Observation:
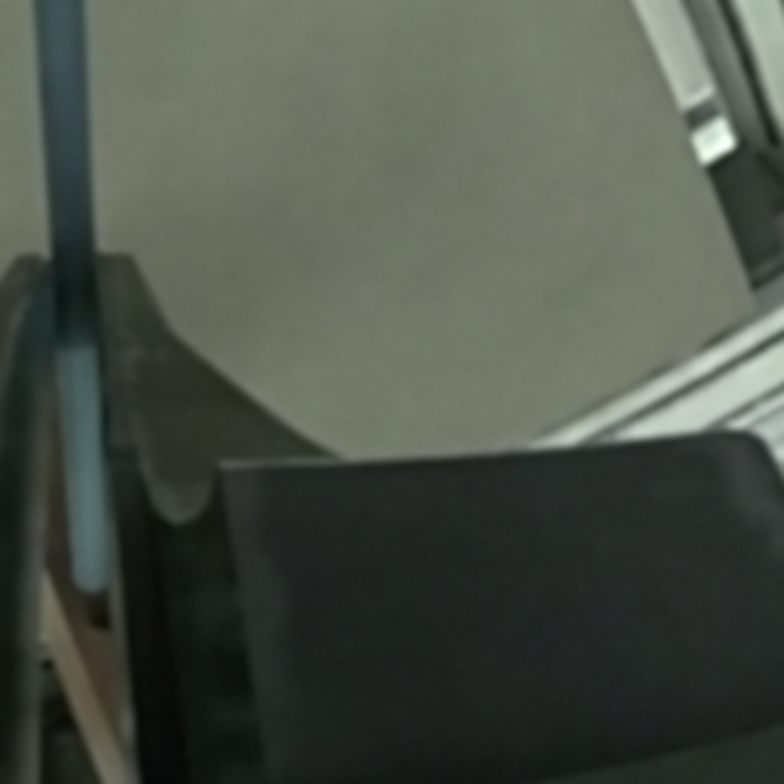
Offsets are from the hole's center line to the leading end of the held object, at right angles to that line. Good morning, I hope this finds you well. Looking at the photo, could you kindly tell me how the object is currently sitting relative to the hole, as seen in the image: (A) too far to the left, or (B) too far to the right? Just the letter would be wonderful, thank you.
A
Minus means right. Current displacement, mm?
2.2 mm
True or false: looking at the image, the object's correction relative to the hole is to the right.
True
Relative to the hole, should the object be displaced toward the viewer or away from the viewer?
Toward the viewer
